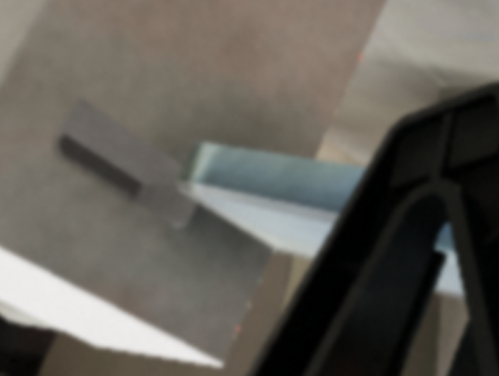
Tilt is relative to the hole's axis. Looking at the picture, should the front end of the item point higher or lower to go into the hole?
lower

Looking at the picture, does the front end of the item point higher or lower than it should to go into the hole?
higher

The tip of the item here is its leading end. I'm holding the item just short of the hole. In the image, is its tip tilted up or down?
Up

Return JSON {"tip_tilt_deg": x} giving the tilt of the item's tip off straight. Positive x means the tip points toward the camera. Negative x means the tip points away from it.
{"tip_tilt_deg": -2}

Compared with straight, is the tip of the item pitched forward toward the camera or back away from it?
The tip is pitched back away from the camera.

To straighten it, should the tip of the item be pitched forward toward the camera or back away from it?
The tip should be pitched forward toward the camera.

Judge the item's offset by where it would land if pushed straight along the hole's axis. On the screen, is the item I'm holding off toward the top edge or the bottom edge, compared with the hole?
bottom

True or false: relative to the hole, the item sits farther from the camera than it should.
True

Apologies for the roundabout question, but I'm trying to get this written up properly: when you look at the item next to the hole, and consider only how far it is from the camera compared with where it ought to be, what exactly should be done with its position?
Move it closer to the camera

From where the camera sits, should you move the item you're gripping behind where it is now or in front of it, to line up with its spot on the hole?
In front
